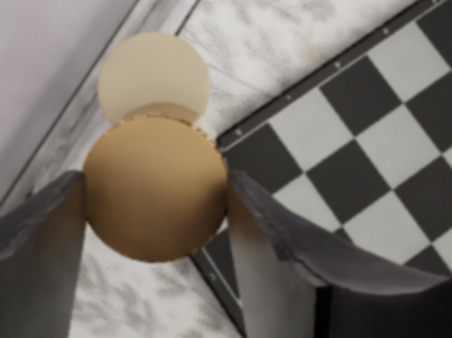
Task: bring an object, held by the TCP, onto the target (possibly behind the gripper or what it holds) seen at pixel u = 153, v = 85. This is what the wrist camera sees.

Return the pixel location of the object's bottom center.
(163, 162)
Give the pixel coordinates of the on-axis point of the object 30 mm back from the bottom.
(156, 184)
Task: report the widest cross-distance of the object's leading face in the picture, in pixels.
122 px
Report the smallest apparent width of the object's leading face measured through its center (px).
119 px
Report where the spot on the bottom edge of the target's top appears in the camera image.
(153, 143)
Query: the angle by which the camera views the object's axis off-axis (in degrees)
13°
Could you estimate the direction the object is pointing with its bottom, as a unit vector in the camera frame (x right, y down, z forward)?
[0.02, -0.09, 1.00]
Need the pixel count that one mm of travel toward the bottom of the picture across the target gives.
2.6
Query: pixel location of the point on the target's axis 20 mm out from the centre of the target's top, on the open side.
(150, 75)
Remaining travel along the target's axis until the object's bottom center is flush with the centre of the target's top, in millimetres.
Unclear from nearly end-on: roughly 0 to 13 mm. A side view would help.
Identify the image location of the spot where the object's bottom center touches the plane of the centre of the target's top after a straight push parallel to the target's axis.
(164, 163)
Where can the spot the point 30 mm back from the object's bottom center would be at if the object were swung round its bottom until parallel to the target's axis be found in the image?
(158, 159)
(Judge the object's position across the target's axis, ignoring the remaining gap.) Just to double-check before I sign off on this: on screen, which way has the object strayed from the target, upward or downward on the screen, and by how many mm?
Downward, 28.9 mm
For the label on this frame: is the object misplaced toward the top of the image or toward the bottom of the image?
Bottom
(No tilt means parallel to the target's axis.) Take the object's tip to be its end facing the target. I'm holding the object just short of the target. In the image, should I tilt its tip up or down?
Down
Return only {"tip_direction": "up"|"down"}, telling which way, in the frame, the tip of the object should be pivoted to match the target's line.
{"tip_direction": "down"}
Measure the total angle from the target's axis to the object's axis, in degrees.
14°
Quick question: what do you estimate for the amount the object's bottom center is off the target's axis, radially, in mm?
29.2 mm
